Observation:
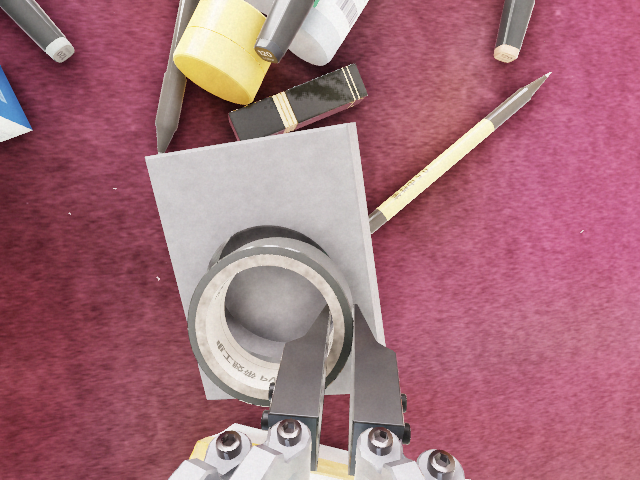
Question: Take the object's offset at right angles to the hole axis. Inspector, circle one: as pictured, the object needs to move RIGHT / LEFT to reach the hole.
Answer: Left

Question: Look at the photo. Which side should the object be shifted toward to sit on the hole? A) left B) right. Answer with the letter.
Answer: A

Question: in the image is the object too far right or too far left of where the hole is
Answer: too far right

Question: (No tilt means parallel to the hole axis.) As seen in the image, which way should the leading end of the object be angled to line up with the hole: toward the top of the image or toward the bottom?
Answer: top

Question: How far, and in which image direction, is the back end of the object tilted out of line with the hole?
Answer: 5° to the right

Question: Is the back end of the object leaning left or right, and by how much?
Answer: Right, 5°

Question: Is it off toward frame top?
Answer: No

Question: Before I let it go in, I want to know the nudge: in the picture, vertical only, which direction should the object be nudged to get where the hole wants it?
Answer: Up
